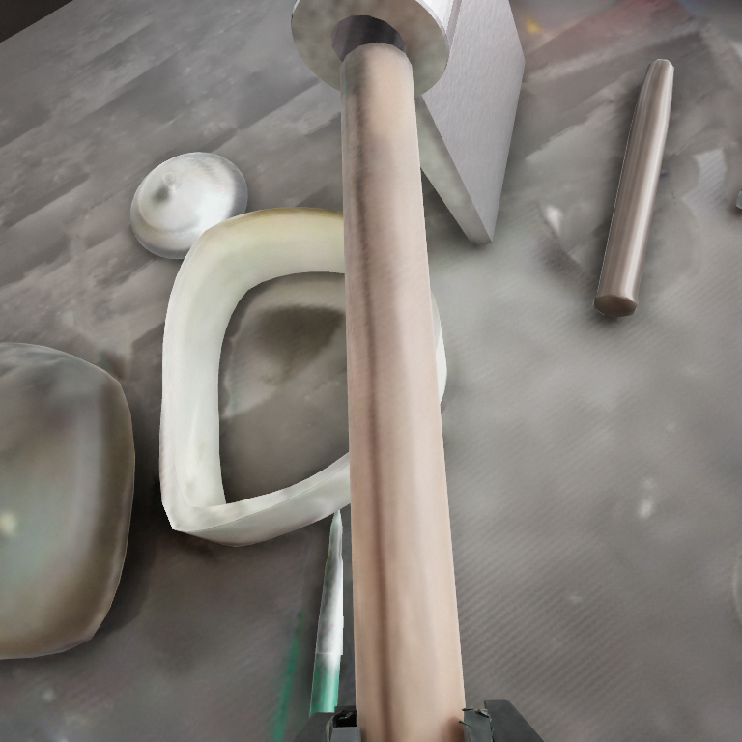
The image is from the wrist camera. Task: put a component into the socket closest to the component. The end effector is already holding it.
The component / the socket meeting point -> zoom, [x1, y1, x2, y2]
[130, 0, 530, 400]
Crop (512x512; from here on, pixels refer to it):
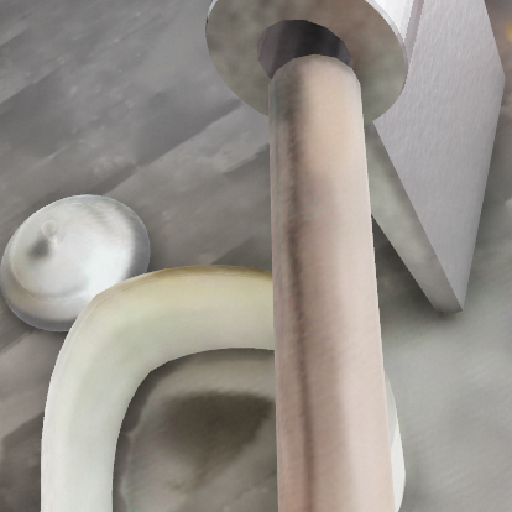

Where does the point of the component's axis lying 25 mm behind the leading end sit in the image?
(323, 264)

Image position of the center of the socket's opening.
(304, 60)

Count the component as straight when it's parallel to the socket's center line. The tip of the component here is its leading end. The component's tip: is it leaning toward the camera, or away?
away

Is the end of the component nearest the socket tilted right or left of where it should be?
left

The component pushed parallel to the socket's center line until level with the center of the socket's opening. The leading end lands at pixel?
(321, 64)

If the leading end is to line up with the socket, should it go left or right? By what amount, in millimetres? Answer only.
2.1 mm left

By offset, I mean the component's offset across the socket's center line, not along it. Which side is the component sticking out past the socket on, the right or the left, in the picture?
right

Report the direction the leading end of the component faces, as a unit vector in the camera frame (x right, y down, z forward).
[-0.04, -0.91, 0.40]

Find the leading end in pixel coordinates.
(313, 93)
